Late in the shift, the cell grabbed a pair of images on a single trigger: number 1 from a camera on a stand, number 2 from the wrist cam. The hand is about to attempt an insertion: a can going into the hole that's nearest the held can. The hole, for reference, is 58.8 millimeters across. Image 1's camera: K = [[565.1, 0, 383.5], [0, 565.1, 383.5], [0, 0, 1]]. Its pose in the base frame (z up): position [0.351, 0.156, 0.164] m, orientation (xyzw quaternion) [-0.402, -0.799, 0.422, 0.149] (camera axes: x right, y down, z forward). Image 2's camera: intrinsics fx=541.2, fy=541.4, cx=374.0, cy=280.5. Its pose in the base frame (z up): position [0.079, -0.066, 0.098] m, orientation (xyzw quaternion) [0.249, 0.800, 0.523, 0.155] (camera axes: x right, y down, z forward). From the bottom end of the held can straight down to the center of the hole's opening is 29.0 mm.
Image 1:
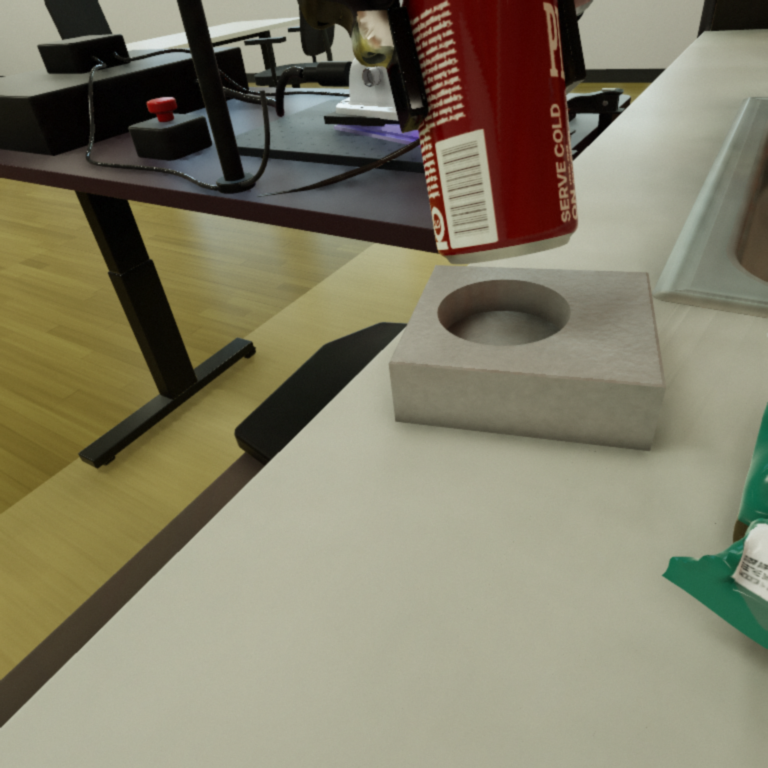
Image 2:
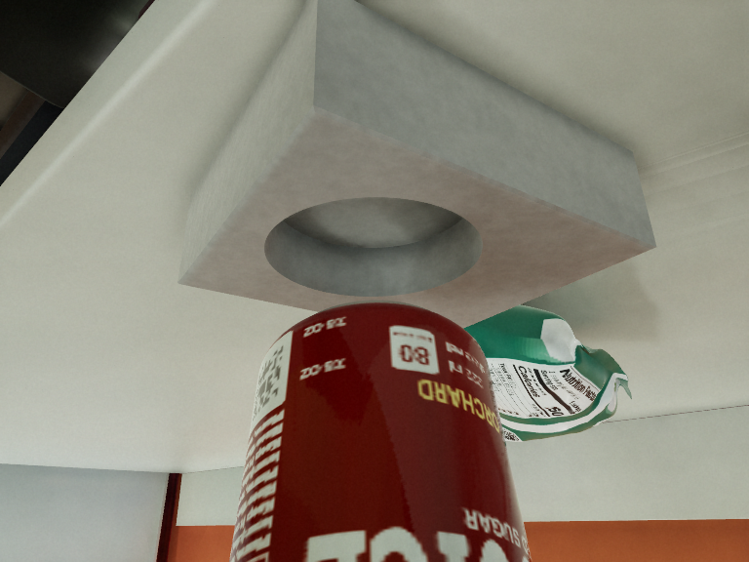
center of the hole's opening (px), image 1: (502, 309)
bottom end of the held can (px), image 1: (507, 253)
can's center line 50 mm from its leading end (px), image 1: (491, 125)
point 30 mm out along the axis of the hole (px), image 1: (504, 247)
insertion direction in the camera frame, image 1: [0.10, 0.79, 0.60]
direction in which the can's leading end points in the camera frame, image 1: [0.18, 0.95, 0.26]
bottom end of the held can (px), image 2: (373, 363)
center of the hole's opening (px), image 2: (373, 255)
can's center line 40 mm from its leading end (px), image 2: (378, 519)
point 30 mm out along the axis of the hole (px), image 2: (375, 362)
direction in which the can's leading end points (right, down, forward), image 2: [-0.03, -0.69, 0.72]
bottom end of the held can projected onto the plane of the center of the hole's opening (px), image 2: (372, 262)
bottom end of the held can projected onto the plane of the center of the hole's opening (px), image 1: (505, 314)
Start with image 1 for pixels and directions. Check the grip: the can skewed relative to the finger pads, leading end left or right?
left
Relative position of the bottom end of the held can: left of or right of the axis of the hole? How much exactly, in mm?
right, 1.5 mm
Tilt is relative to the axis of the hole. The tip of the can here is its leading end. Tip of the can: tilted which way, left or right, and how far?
9° to the right
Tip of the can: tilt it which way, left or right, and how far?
9° to the left
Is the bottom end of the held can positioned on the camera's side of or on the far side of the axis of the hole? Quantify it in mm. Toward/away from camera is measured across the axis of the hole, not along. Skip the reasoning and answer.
camera's side, 3.8 mm
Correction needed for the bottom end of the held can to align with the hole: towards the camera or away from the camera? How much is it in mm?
away, 3.8 mm
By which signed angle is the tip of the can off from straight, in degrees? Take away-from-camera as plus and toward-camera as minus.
-20°
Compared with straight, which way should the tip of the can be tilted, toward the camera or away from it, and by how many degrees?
Away from the camera, 20°
